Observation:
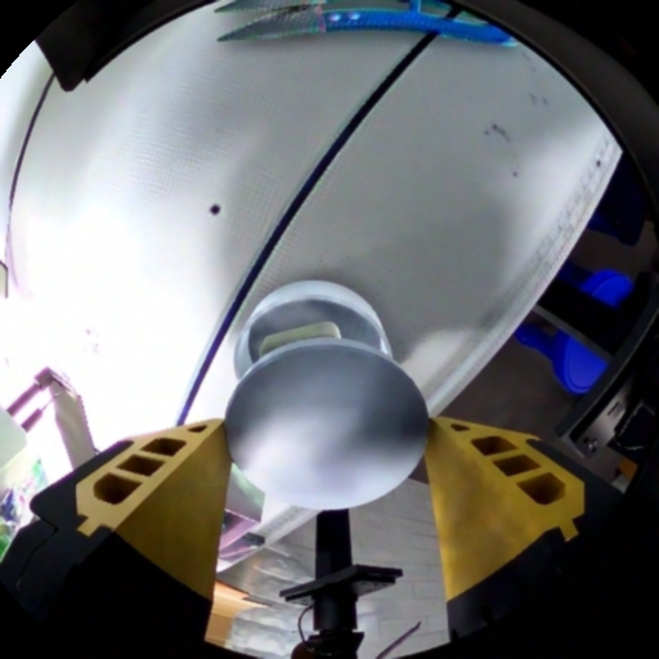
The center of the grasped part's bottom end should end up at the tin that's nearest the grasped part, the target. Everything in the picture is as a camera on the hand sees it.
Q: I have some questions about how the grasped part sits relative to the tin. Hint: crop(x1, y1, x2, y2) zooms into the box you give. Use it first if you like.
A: crop(180, 280, 530, 630)
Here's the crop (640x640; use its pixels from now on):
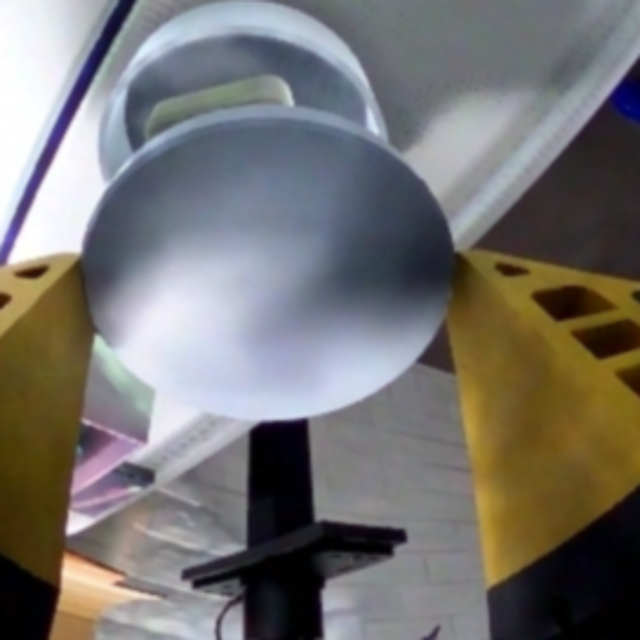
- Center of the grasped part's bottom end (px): [267, 277]
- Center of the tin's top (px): [241, 167]
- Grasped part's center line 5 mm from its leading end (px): [268, 293]
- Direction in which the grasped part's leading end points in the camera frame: [-0.01, -0.26, 0.97]
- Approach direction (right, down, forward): [-0.01, -0.42, 0.91]
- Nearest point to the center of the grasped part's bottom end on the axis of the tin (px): [236, 243]
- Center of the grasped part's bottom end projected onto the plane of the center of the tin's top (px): [267, 200]
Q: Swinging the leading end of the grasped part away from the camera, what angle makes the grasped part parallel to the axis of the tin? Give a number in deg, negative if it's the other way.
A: -10
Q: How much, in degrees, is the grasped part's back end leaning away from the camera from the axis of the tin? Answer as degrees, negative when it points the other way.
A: -10
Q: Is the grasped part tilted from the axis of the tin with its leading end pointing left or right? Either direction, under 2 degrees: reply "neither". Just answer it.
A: neither
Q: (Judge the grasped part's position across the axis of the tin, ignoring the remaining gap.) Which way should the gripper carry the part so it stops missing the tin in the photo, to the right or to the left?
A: It should carry it to the left.
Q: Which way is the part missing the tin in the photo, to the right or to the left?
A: It's missing it to the right.
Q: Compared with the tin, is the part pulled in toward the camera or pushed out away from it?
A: Pushed out
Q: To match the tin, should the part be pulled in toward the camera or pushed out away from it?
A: Pulled in
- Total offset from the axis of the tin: 10.5 mm
